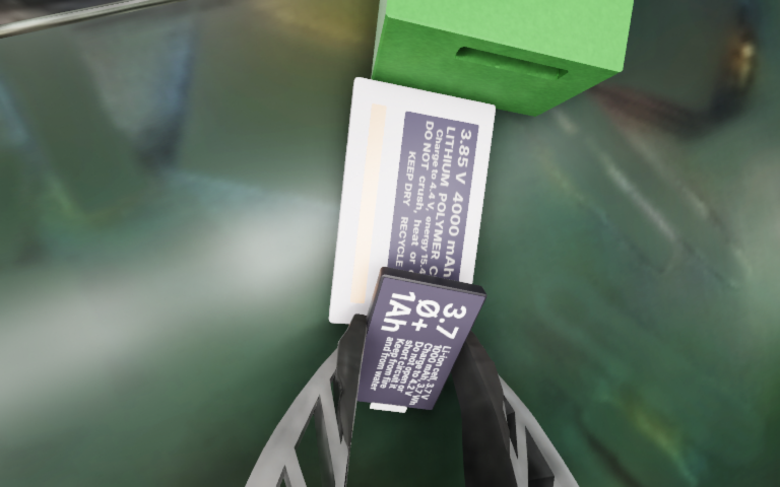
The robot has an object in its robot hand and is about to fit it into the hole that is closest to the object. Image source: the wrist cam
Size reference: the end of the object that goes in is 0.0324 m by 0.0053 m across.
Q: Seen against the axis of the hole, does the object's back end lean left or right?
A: Left
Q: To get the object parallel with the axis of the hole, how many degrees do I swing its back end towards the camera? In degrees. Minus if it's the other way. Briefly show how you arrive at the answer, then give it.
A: If it were straight, the object would be seen about 99° from end-on
It's seen about 117° from end-on
Its back end leans 117 - 99 = 18° farther from the camera, so its leading end points closer to the camera
=> 18
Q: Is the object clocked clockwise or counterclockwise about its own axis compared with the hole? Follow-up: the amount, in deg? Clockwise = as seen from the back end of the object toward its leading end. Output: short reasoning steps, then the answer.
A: Across its leading end, its midline runs from (381, 269) to (486, 290)
Matched to the hole, that would run from (381, 269) to (485, 289)
So it's rolled about 1° counterclockwise
=> Counterclockwise, 1°
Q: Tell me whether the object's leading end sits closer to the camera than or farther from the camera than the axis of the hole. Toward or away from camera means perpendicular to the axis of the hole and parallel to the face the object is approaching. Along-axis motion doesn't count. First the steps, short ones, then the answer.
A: Leading end at (435, 279), hole at (511, 64)
Gap along the axis ≈ 64.4 mm
Pushed straight in, it lands at (465, 51)
Its miss has a component of 13.6 px closer to the camera
Scale that way ≈ 2.01 px/mm
Offset = 13.6 / 2.01 = 6.8 mm
=> Closer
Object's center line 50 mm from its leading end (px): (390, 396)
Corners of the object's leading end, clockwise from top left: (381, 264), (483, 285), (489, 295), (381, 274)
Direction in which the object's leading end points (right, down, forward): [0.26, -0.88, -0.40]
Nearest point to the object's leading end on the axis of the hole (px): (481, 283)
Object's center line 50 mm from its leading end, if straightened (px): (414, 444)
